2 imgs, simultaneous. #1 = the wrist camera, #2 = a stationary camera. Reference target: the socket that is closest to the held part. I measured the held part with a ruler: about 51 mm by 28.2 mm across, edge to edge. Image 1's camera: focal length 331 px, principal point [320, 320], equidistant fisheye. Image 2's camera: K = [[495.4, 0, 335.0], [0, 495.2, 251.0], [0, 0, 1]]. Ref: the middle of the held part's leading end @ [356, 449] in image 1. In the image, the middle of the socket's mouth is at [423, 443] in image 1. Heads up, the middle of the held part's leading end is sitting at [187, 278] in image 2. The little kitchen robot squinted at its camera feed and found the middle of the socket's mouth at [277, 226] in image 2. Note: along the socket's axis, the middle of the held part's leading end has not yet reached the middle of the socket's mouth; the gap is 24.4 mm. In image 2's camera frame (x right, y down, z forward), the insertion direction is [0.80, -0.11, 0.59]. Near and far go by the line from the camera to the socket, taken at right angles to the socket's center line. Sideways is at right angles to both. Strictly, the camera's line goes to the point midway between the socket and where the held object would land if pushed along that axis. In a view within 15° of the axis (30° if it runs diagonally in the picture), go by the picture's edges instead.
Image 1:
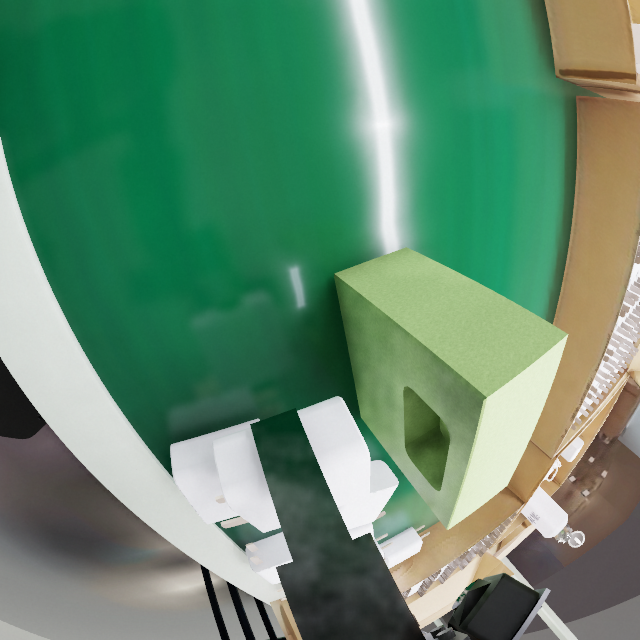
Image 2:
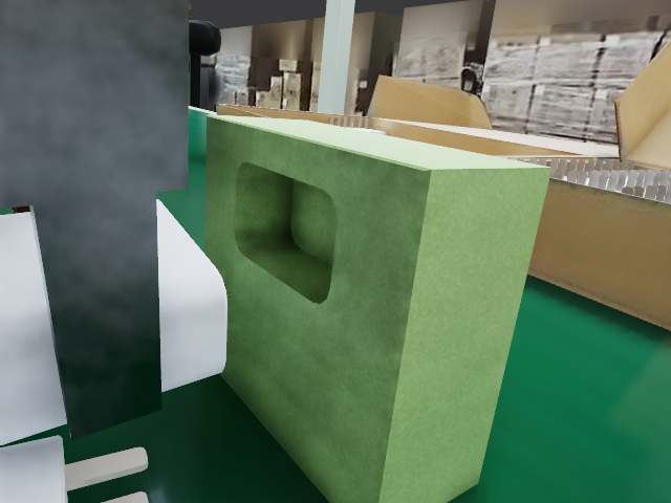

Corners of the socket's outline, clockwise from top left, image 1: [402, 379], [452, 429], [439, 495], [404, 452]
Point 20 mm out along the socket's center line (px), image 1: [381, 468]
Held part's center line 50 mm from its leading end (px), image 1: [238, 491]
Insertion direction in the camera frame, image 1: [0.90, -0.37, 0.23]
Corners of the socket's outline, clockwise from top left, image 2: [237, 158], [339, 195], [327, 312], [233, 248]
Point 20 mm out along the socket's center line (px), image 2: [207, 233]
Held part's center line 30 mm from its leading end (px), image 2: [53, 306]
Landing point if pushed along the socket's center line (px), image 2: [271, 266]
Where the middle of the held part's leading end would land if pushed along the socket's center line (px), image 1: [407, 422]
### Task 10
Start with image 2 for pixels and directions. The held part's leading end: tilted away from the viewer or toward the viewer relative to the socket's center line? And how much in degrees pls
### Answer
Toward, 3 deg
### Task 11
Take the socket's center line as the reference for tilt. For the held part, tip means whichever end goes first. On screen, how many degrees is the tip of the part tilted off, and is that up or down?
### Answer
4°, up
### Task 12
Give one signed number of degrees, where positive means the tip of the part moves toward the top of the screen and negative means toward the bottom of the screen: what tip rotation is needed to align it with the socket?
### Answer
-4
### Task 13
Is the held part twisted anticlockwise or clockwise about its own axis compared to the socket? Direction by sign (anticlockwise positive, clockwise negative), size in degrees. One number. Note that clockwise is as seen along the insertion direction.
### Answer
-9
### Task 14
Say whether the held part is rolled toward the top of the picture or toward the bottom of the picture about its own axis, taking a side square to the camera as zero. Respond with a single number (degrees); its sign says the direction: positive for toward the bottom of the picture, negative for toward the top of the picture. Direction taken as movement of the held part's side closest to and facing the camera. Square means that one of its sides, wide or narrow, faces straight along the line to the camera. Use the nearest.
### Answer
34
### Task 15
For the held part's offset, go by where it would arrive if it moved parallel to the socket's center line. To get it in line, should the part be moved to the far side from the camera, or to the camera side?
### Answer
To the camera side, 6.0 mm.
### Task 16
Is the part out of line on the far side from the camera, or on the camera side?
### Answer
On the far side from the camera, 6.0 mm.
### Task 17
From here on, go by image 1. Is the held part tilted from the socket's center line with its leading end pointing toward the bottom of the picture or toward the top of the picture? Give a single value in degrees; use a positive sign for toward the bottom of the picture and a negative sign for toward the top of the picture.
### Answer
5
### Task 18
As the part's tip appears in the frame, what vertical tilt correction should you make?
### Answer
Tip tilted up
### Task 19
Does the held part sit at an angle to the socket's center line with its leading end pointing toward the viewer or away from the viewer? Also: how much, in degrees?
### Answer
Toward, 1 deg
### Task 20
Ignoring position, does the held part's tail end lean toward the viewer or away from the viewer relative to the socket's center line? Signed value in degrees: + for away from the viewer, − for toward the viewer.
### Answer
1
